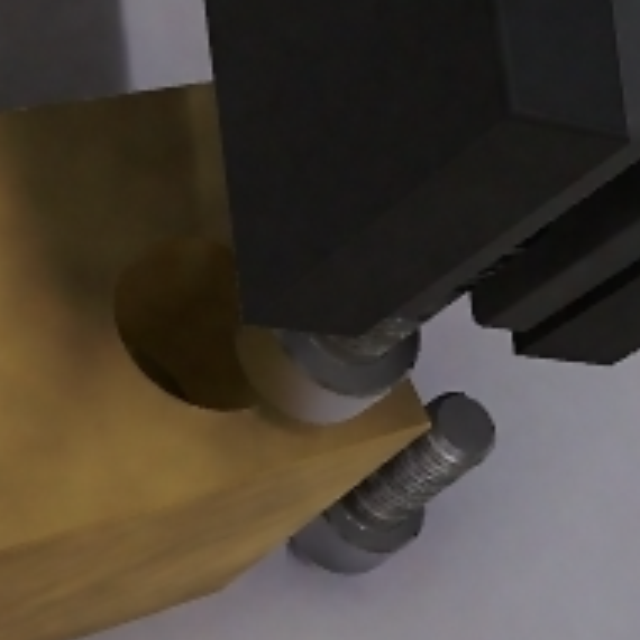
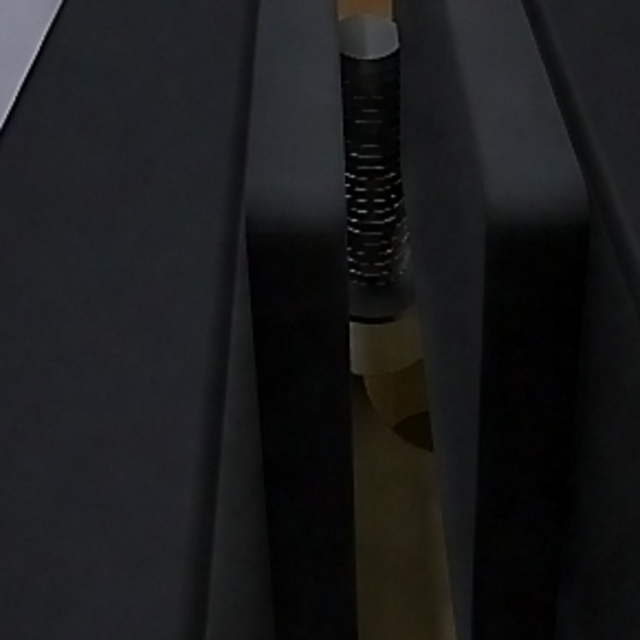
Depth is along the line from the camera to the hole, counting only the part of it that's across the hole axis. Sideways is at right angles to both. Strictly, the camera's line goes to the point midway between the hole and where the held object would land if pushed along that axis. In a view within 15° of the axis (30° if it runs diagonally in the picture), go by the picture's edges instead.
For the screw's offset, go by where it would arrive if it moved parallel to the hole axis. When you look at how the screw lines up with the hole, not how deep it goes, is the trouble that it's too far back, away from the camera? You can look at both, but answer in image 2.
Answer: Yes
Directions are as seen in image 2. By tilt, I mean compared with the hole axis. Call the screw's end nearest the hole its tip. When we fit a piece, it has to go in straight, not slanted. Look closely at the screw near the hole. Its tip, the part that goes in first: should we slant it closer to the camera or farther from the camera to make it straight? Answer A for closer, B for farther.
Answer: B
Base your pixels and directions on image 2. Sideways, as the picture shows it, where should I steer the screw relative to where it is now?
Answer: Further right
